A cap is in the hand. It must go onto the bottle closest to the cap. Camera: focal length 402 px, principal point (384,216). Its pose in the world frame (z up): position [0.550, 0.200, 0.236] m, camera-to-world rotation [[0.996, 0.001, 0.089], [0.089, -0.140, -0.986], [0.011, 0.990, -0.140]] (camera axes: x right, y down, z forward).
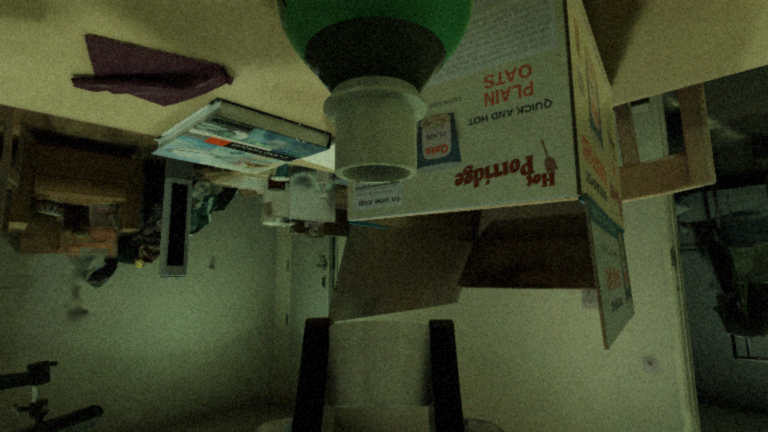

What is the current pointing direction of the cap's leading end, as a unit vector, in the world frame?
[0.04, -0.27, -0.96]
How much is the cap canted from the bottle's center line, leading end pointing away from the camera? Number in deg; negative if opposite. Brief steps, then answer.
If it were straight, the cap would be seen about 98° from end-on
It's seen about 82° from end-on
Its back end leans 98 - 82 = 16° closer to the camera, so its leading end points farther from the camera
=> 16
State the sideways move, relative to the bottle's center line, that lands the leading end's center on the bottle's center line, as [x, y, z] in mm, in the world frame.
[-1.0, 3.1, 0.0]
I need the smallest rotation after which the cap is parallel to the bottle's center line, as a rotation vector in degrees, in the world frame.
[15, 2, 0]
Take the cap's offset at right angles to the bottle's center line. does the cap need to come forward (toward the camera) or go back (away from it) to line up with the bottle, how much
forward, 3.2 mm
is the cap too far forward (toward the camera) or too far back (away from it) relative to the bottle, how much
too far back, 3.2 mm
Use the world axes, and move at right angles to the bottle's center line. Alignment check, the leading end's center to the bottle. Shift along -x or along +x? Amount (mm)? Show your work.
Move right ≈ -0.7 mm, along [1.00, 0.07, 0.00]
Move farther from the camera ≈ -3.2 mm, along [0.07, -1.00, 0.00]
x: -0.7 × 1.0 + -3.2 × 0.07 = -0.9 mm
=> -x, 0.9 mm
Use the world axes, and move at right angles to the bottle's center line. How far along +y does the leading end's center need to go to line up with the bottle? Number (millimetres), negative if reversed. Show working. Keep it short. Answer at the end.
Move right ≈ -0.7 mm, along [1.00, 0.07, 0.00]
Move farther from the camera ≈ -3.2 mm, along [0.07, -1.00, 0.00]
y: -0.7 × 0.07 + -3.2 × -1.0 = 3.2 mm
=> 3.2
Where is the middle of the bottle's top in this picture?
(376,174)
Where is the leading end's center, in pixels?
(379,328)
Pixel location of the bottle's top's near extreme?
(375,163)
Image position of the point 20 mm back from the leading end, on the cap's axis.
(379,402)
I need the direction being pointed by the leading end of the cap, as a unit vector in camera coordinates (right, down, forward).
[0.00, -0.92, 0.40]
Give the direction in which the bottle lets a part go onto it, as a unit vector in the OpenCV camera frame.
[-0.01, -0.99, 0.14]
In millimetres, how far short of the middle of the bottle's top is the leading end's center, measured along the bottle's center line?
46.3 mm
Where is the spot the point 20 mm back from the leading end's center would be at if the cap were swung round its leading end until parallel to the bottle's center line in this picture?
(380,399)
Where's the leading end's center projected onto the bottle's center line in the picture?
(377,330)
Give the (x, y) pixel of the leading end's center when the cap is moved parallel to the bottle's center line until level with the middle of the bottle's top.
(378,176)
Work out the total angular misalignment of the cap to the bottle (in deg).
16°
